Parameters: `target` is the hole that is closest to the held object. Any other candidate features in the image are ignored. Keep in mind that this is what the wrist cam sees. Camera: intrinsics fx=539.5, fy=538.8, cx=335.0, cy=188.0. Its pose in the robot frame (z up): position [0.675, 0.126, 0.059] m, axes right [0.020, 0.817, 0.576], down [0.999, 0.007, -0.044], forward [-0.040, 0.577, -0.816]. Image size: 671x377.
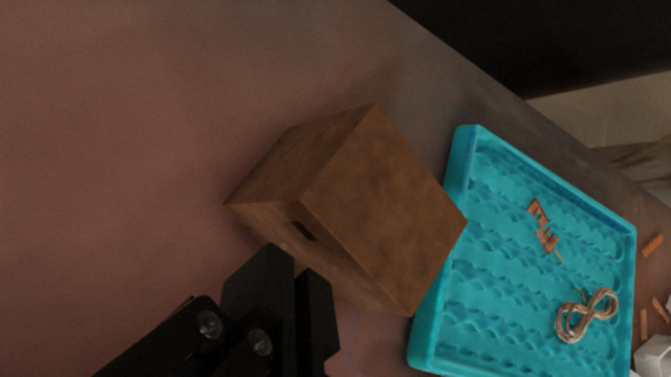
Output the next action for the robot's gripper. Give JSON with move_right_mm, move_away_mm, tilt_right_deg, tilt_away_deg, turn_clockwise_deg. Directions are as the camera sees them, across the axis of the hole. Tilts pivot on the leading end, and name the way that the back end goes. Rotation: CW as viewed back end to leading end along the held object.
{"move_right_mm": 0.2, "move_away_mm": 3.1, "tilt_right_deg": -8, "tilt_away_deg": -1, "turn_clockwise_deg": 10}

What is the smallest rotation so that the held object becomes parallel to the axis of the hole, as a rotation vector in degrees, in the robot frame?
[2, 2, -7]

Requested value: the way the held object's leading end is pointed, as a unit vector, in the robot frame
[-0.81, 0.59, -0.04]

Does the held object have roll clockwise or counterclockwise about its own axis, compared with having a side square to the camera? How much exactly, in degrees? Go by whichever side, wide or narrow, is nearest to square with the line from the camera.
Unclear from this view: somewhere between 21° clockwise and 6° counterclockwise. I'd look again from closer, or from another side.

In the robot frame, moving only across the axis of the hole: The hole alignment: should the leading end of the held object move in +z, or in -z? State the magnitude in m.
0.0027 m -z

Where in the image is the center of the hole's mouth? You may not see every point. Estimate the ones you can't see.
(304, 231)

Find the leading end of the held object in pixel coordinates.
(290, 247)

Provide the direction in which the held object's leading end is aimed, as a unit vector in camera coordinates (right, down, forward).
[0.44, -0.80, 0.41]

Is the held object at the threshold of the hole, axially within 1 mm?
no
